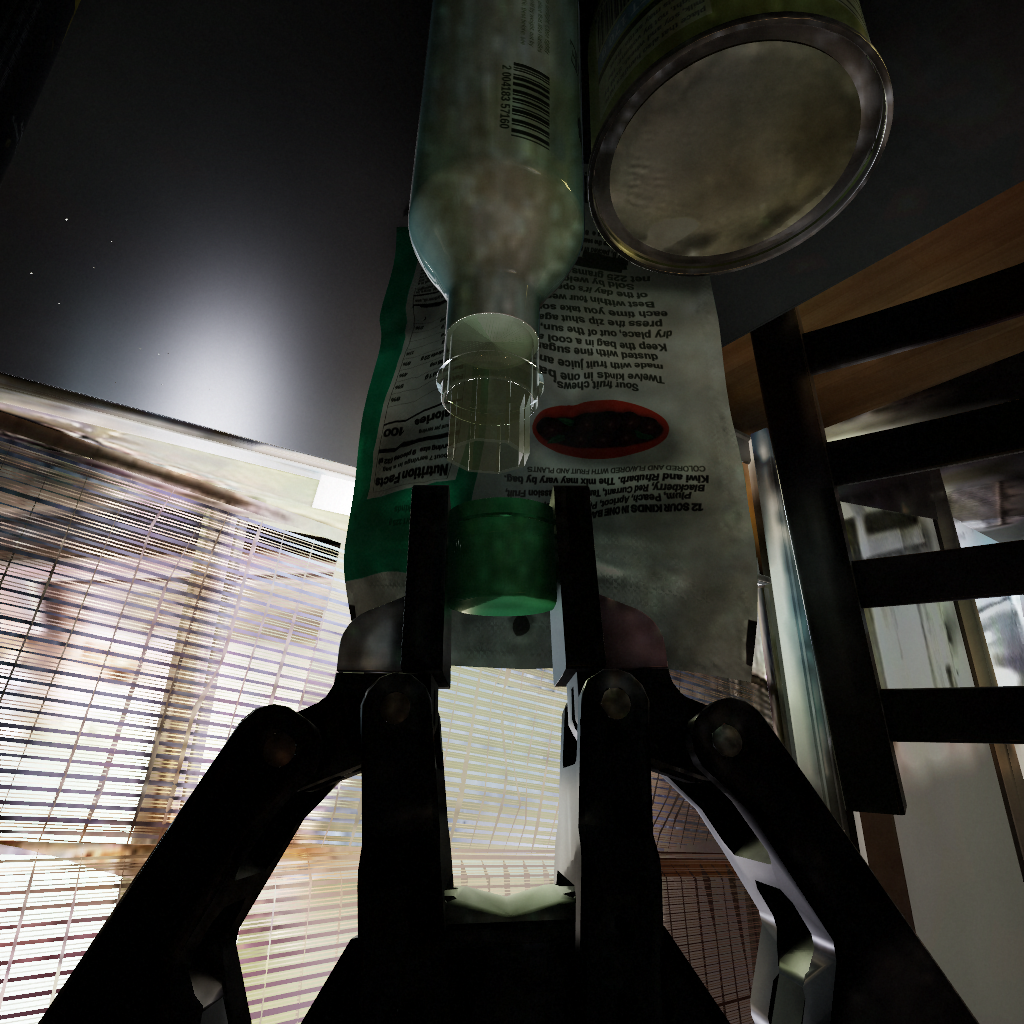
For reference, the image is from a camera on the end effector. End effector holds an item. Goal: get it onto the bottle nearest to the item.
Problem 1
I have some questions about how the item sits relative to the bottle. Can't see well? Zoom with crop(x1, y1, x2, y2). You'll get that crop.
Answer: crop(340, 330, 670, 660)
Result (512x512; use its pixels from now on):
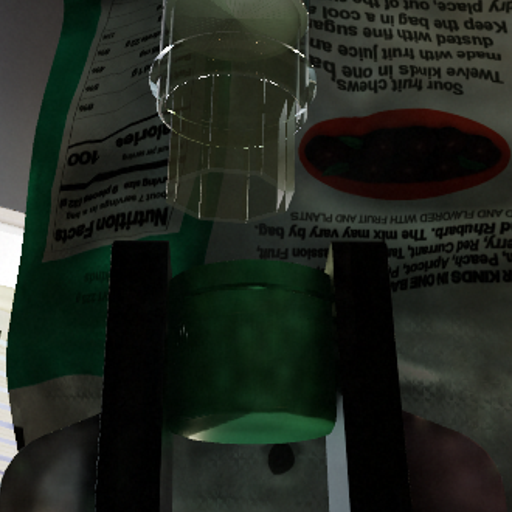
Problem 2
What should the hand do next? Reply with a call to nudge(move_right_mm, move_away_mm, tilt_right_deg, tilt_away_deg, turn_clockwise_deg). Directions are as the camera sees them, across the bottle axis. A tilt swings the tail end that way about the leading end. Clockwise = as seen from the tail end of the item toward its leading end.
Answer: nudge(-4.1, 5.2, -2, 0, 0)
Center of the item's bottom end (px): [253, 290]
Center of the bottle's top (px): [228, 197]
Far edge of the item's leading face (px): [251, 317]
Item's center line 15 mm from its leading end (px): [253, 394]
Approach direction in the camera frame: [0.02, -0.94, 0.34]
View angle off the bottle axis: 65 degrees
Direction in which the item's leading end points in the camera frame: [0.00, -0.94, 0.35]
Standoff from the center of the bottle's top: 17 mm
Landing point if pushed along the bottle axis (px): [256, 183]
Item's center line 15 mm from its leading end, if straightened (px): [250, 394]
